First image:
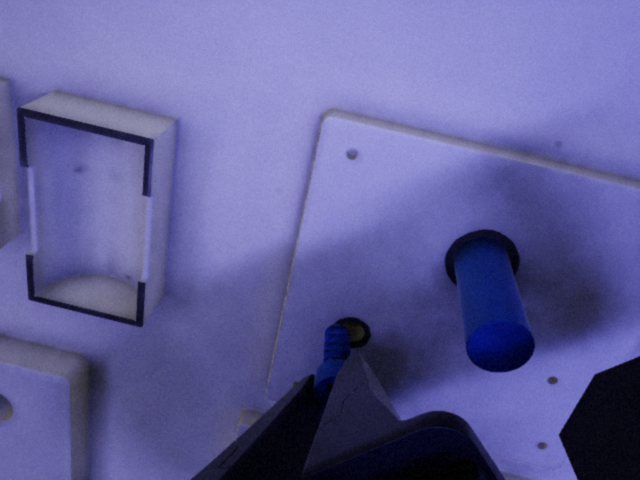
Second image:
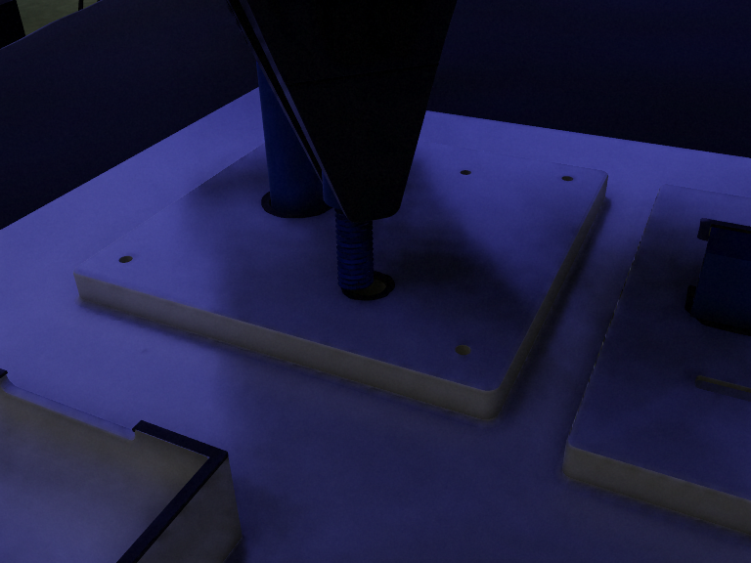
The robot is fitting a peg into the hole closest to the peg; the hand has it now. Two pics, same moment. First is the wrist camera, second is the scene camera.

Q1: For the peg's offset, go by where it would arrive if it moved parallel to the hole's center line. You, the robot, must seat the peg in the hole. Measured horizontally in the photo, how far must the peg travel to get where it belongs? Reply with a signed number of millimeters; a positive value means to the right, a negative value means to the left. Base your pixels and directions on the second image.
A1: +2.7 mm

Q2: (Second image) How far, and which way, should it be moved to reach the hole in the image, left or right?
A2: 2.7 mm right

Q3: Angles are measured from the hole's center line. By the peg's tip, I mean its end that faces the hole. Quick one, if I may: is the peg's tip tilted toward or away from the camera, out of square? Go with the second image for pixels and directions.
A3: Toward

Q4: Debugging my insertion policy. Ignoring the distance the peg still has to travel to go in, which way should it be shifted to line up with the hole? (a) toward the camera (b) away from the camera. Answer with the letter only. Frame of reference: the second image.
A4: b

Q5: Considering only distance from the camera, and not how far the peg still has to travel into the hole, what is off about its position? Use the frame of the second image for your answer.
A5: It is too close to the camera
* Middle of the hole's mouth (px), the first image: (351, 332)
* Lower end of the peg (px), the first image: (337, 334)
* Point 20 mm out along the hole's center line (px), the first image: (346, 372)
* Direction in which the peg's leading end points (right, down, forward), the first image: [0.04, -0.46, 0.89]
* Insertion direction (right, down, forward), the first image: [0.13, -0.47, 0.87]
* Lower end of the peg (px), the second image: (355, 282)
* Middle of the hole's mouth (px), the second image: (367, 285)
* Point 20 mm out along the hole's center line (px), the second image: (365, 209)
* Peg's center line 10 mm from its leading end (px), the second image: (354, 242)
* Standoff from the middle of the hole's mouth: 3.4 mm
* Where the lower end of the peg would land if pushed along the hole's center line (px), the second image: (356, 294)
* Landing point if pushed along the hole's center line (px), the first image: (338, 328)
